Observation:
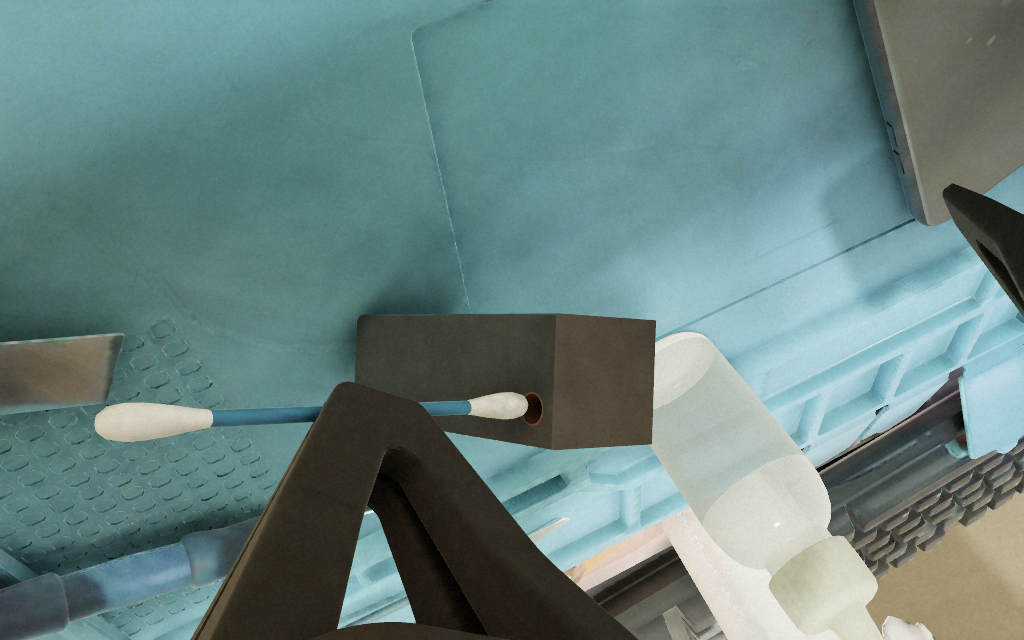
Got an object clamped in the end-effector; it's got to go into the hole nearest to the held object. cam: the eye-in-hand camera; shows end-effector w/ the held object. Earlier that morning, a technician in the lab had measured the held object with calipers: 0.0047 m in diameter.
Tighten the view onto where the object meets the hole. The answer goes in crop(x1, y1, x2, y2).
crop(380, 320, 560, 500)
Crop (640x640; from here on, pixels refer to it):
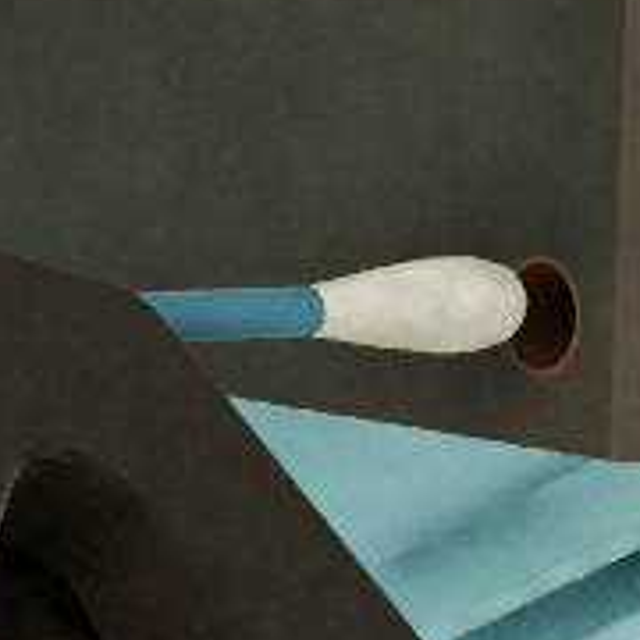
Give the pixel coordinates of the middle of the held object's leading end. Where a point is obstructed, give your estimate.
(514, 302)
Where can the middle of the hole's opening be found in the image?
(539, 316)
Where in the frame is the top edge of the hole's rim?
(538, 261)
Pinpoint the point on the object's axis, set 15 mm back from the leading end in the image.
(301, 310)
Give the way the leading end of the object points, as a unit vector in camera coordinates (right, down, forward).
[0.68, 0.04, 0.73]
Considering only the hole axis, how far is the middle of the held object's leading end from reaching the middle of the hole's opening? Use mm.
1.7 mm
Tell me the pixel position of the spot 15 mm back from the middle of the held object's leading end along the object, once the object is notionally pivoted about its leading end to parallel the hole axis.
(275, 305)
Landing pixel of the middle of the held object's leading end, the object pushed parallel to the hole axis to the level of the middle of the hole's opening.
(540, 301)
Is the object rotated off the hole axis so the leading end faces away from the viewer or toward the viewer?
away
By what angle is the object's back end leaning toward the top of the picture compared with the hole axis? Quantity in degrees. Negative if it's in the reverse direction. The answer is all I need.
-1
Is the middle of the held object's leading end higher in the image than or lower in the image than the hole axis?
higher
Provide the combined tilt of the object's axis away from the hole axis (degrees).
7
